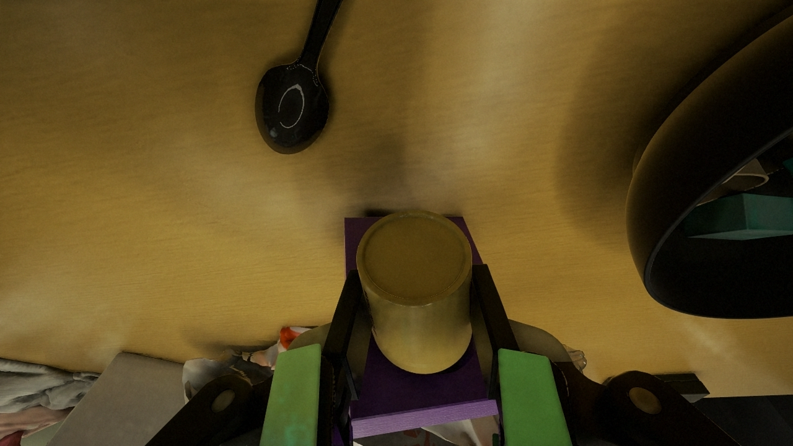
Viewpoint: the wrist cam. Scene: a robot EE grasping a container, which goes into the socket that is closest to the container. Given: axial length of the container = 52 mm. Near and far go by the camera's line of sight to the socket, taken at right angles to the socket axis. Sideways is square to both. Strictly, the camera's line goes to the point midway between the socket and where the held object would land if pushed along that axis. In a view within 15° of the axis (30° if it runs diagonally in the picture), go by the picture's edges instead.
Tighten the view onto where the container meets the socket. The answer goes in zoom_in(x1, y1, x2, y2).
zoom_in(260, 156, 550, 446)
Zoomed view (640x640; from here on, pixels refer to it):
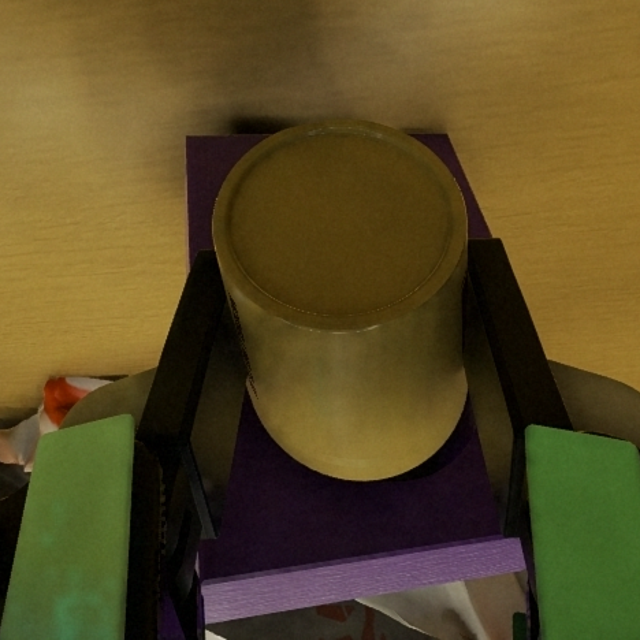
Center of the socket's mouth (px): [376, 361]
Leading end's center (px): [354, 356]
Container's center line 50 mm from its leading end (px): [336, 209]
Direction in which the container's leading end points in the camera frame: [0.12, 0.68, 0.73]
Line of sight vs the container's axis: 24°
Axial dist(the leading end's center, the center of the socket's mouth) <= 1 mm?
No
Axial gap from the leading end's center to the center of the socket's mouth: 12 mm
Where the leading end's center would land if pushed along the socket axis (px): [343, 381]
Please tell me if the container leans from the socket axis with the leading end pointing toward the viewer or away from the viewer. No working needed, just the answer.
Away
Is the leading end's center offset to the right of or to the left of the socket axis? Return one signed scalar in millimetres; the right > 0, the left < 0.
-5
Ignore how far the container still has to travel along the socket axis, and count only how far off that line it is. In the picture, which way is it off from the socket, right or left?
left
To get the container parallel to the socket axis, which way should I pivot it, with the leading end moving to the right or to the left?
Left
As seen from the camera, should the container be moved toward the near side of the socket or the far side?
far
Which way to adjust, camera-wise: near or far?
Far.
